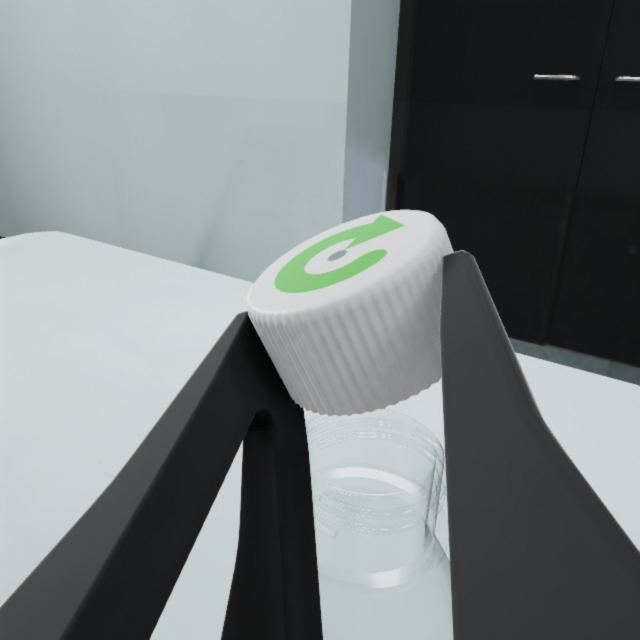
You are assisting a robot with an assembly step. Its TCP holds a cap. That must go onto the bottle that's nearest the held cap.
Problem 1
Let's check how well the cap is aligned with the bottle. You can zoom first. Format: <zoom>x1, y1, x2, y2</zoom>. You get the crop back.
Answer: <zoom>190, 170, 580, 560</zoom>
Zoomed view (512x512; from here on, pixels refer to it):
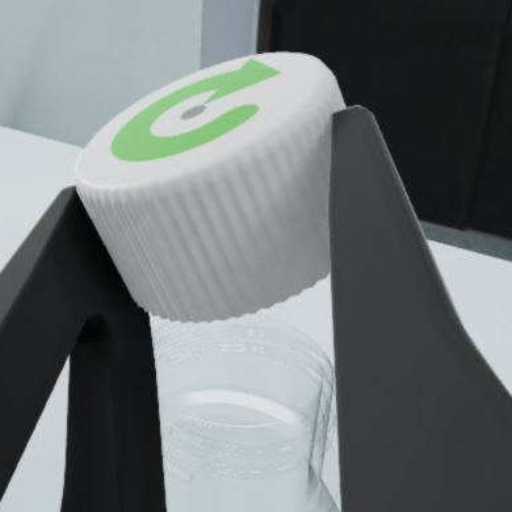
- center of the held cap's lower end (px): (248, 234)
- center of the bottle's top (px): (231, 361)
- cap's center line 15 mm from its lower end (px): (200, 127)
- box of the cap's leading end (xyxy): [129, 163, 378, 323]
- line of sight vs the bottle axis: 54.5 degrees
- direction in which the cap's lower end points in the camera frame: [0.40, 0.82, 0.41]
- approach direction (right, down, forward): [-0.03, 0.92, 0.40]
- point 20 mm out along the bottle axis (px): (240, 228)

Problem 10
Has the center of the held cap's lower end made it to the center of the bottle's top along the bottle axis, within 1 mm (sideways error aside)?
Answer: no
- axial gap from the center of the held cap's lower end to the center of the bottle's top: 21 mm
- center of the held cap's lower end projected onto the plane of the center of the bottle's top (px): (237, 375)

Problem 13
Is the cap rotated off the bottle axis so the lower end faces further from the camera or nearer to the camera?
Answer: further

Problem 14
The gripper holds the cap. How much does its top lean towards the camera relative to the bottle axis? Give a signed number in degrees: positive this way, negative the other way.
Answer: +6.3

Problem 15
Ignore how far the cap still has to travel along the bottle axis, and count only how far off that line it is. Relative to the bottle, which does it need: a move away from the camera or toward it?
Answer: away

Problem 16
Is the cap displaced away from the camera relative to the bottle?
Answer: No

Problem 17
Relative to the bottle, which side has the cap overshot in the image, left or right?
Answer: Right

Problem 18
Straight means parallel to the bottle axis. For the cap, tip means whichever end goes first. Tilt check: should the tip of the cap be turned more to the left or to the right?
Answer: left
